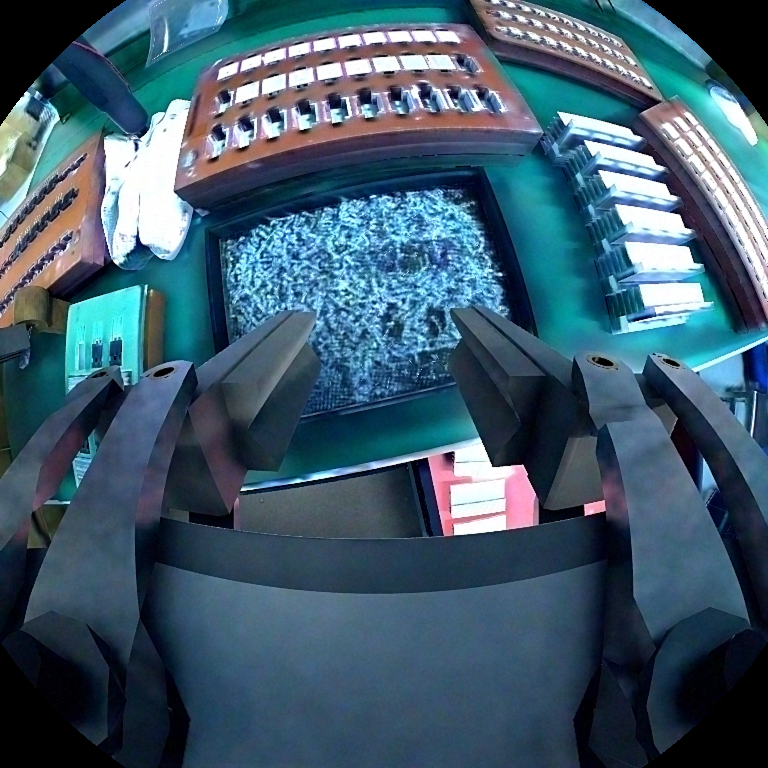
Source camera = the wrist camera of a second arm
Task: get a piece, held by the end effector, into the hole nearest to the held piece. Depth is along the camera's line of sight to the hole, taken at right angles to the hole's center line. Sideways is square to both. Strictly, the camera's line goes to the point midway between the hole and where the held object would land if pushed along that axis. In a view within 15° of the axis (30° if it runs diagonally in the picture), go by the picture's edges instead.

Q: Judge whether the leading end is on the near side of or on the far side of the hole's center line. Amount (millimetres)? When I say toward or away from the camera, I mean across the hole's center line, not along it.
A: Can't tell exactly from this view: probably between 7.0 mm to the near side and 4.0 mm to the far side. A closer look or another angle would help.
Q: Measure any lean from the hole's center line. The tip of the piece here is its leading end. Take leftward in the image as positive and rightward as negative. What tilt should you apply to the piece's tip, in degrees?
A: 12°
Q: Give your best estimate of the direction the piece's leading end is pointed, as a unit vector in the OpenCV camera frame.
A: [-0.21, -0.96, 0.20]
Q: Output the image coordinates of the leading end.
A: (29, 328)
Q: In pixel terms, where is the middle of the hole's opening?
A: (30, 327)
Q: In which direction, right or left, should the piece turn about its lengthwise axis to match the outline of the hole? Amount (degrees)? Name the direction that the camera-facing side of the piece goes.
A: Hard to tell from this view: somewhere between 1 degree left and 33 degrees right. I'd look again from closer, or from another side.
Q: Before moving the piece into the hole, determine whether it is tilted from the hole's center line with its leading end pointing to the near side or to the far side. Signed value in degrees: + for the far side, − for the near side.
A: 4
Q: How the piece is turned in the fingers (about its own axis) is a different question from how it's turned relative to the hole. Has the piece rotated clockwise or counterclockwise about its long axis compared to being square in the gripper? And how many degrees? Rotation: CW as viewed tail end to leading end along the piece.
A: Hard to tell from this view: probably between 26 degrees clockwise and 8 degrees counterclockwise. A closer look or another angle would help.
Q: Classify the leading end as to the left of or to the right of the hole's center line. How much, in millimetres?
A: Left, 1.5 mm
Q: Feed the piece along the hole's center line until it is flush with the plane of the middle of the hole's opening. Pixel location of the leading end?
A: (29, 326)
